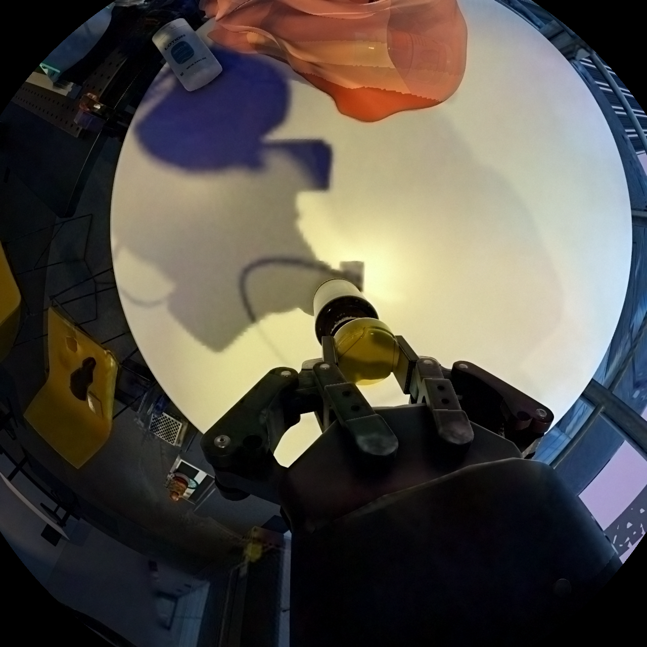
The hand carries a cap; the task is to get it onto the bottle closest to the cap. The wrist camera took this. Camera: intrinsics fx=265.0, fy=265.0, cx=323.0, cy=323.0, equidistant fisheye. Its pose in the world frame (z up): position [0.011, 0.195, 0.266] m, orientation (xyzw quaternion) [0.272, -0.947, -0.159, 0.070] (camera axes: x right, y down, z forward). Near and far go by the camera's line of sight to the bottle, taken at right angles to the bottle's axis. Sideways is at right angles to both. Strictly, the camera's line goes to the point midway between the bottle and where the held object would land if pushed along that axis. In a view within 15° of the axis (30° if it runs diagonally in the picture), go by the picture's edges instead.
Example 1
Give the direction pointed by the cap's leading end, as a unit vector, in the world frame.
[0.09, -0.14, -0.99]
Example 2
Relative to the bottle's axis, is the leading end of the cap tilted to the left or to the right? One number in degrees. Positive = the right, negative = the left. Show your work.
Leading end at [363, 345]
10 mm back along its center line: [366, 355]
If it were straight, that would be at [366, 352]
The difference has a component of 1.0 px to the left
At about 1.68 px/mm, that's 1.0 / 1.68 = 0.6 mm
Its back end leans asin(0.6 / 10) = 3° that way, so its leading end points to the right
Answer: 3
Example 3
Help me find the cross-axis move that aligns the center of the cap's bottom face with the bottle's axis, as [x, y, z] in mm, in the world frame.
[2.5, 4.1, 0.0]
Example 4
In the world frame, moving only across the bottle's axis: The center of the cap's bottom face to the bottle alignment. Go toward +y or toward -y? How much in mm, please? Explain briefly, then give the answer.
Move to the right ≈ -4.8 mm, along [-0.57, -0.82, 0.00]
Move further from the camera ≈ 0.3 mm, along [-0.82, 0.57, 0.00]
y: -4.8 × -0.82 + 0.3 × 0.57 = 4.1 mm
Answer: +y, 4.1 mm
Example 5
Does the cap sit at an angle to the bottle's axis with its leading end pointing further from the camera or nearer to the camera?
nearer
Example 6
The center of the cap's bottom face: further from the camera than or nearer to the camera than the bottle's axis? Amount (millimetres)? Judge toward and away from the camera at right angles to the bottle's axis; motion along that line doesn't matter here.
nearer, 0.3 mm
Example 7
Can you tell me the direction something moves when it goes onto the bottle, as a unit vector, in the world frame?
[0.00, 0.00, -1.00]
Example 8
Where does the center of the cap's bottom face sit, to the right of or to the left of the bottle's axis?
right
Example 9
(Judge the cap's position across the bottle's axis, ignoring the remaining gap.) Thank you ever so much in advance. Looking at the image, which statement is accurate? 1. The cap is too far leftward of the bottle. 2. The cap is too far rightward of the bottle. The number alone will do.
2
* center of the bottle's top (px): [353, 342]
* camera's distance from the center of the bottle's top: 17.7 cm
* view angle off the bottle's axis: 26°
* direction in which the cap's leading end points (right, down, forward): [-0.05, -0.49, 0.87]
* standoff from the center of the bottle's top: 10.8 mm
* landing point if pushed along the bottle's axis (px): [360, 339]
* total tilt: 10°
